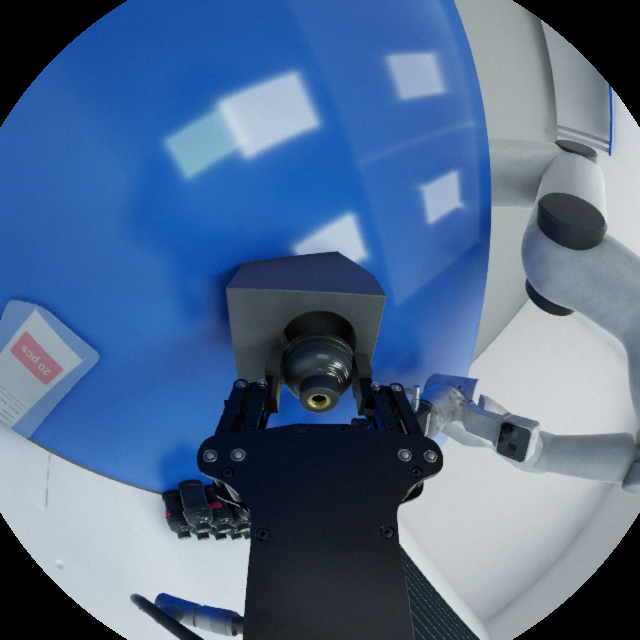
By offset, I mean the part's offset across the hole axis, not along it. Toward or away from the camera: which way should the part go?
Toward the camera

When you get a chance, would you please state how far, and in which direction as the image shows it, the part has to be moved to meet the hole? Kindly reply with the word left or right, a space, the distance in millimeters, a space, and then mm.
right 1 mm
